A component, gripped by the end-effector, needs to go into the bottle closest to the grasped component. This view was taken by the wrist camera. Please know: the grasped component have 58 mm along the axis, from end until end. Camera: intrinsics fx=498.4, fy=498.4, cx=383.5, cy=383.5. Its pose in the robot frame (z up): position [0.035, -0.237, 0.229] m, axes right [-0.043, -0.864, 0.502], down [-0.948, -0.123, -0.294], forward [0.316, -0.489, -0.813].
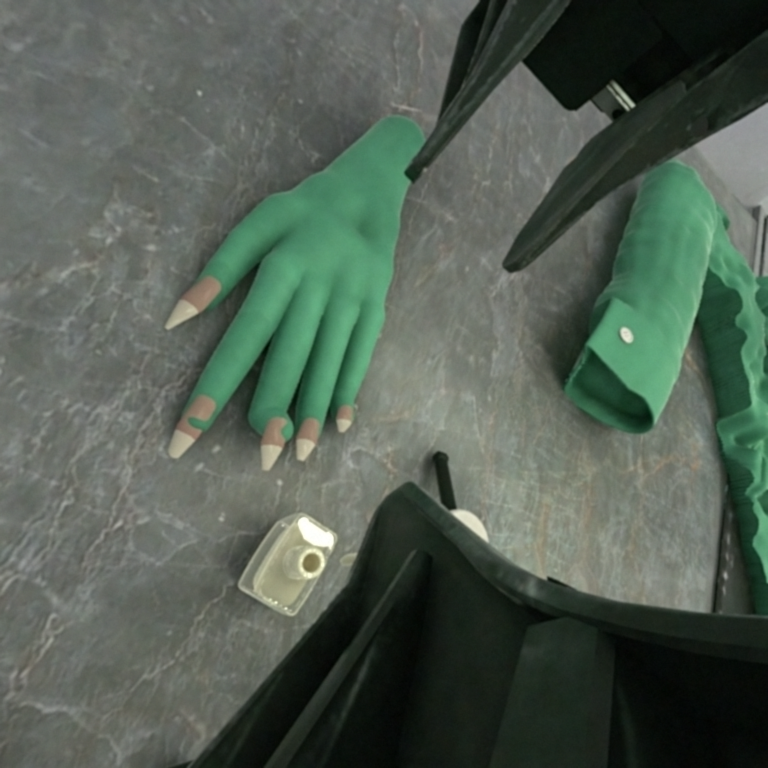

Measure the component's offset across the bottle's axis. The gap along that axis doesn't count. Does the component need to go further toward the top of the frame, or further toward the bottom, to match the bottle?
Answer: Further toward the bottom

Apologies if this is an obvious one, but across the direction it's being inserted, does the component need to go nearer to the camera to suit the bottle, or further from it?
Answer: further

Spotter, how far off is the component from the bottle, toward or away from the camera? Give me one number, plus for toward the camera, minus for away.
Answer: +2 mm

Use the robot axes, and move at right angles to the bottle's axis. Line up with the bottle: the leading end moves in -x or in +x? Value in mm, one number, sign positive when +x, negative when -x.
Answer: -1

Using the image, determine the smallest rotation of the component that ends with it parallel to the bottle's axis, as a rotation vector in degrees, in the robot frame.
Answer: [-3, -3, 0]

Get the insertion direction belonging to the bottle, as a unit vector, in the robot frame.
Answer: [0.00, 0.00, -1.00]

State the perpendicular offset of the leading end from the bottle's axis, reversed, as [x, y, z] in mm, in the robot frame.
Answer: [-0.7, -1.8, 0.0]

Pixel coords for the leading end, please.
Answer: (343, 560)

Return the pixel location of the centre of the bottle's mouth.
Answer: (311, 562)

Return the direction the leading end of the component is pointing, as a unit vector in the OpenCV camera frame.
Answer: [-0.55, 0.34, 0.77]

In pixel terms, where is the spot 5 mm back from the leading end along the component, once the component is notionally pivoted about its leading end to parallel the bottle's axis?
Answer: (350, 560)

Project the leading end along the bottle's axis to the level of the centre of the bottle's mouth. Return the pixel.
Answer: (306, 561)

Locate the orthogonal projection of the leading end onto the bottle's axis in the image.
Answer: (348, 562)
